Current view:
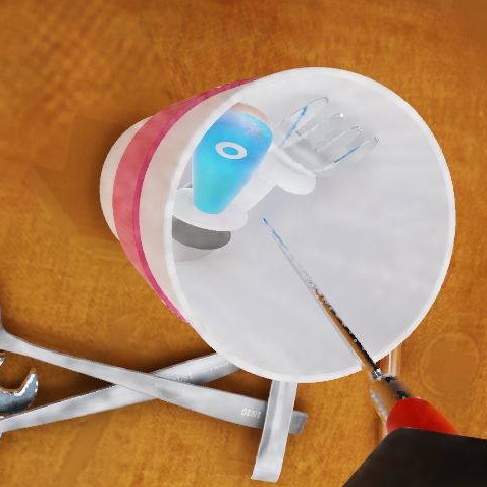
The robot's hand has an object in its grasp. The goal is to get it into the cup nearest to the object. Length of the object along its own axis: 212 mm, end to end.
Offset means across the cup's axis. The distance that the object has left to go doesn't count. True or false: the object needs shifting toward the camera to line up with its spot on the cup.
False
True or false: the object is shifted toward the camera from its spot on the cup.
True
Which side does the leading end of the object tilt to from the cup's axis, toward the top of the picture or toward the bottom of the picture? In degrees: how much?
Up, 10.1°
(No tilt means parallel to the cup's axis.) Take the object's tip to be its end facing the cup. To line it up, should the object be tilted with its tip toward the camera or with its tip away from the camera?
Tilt it 7.8° with its tip toward the camera.
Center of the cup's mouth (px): (317, 228)
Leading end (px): (266, 224)
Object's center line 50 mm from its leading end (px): (304, 277)
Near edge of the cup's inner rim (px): (176, 190)
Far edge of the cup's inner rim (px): (444, 262)
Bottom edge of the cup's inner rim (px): (279, 373)
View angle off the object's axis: 16.5°
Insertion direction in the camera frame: [-0.31, -0.12, 0.94]
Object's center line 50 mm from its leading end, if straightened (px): (344, 246)
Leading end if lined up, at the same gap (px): (321, 229)
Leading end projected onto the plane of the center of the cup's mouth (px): (263, 223)
